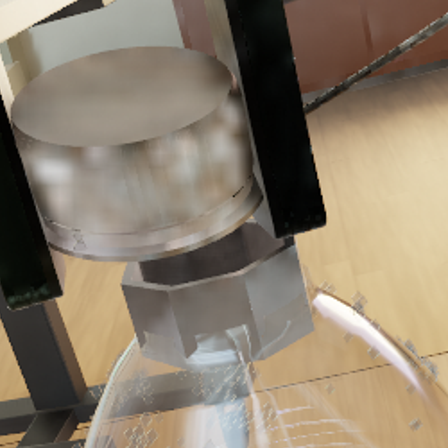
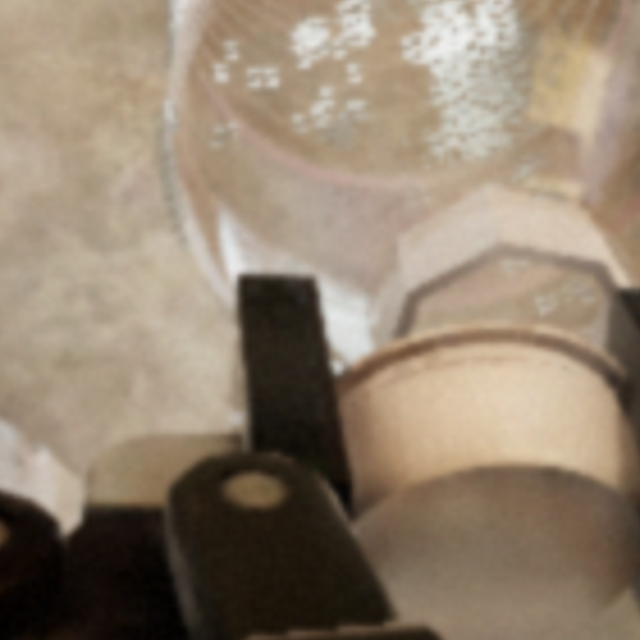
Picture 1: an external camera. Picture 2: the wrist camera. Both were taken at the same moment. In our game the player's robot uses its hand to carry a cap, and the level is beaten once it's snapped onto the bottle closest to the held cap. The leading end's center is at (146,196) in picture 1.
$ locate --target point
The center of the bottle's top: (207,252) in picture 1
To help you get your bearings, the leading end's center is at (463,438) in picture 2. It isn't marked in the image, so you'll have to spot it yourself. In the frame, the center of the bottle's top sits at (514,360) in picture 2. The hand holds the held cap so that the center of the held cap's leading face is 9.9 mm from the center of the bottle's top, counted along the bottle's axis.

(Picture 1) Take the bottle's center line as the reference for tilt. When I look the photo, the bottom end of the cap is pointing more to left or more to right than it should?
left
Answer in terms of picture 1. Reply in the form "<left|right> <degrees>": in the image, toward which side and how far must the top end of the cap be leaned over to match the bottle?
left 5
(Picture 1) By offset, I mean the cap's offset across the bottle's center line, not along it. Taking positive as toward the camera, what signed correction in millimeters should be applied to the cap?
-2.3 mm
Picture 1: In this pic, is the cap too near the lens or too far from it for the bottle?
Too near
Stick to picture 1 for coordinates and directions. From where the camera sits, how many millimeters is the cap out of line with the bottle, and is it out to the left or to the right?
5.7 mm, to the left
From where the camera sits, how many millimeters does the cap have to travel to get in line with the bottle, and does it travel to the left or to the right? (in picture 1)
5.7 mm, to the right
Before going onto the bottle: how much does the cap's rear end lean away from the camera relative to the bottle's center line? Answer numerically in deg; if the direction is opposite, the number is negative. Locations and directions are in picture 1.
-15
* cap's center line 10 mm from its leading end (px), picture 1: (133,124)
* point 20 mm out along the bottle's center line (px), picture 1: (168,102)
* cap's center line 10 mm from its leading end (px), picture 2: (484,530)
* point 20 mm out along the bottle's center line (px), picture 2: (551,489)
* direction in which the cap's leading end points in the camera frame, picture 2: [-0.08, -0.67, 0.74]
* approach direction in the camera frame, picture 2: [-0.01, -0.44, 0.90]
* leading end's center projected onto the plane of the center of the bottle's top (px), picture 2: (449,377)
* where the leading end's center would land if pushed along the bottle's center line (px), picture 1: (167,268)
